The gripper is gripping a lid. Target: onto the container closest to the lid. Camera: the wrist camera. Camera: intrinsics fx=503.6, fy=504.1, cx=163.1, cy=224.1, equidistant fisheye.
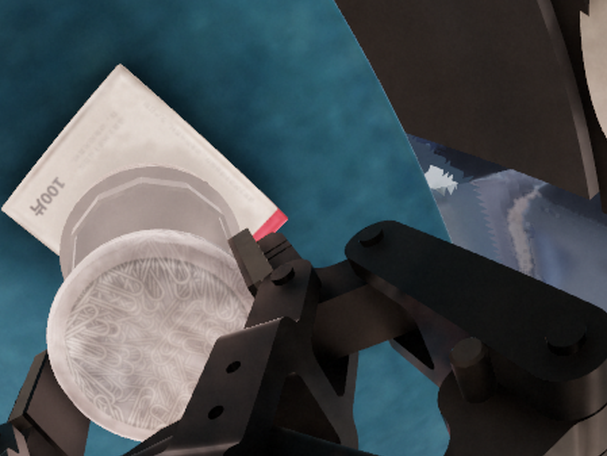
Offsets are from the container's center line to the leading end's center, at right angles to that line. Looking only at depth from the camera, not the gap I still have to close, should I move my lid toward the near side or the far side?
Toward the near side.

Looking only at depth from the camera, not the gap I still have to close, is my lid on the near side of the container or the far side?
It's on the far side.

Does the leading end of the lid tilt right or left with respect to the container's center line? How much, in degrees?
right, 6 degrees

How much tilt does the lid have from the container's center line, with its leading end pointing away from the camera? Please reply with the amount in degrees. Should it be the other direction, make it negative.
+9

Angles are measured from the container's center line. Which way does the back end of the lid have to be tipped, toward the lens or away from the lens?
Away from the lens

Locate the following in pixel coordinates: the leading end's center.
x=160, y=336

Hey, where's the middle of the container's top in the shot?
x=153, y=267

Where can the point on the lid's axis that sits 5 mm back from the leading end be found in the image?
x=159, y=343

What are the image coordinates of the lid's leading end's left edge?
x=56, y=343

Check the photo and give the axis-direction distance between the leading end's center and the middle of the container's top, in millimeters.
24.6 mm

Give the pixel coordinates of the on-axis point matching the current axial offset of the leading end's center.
x=157, y=302

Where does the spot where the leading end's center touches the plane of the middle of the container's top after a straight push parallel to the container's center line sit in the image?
x=156, y=297

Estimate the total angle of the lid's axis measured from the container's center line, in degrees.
11 degrees
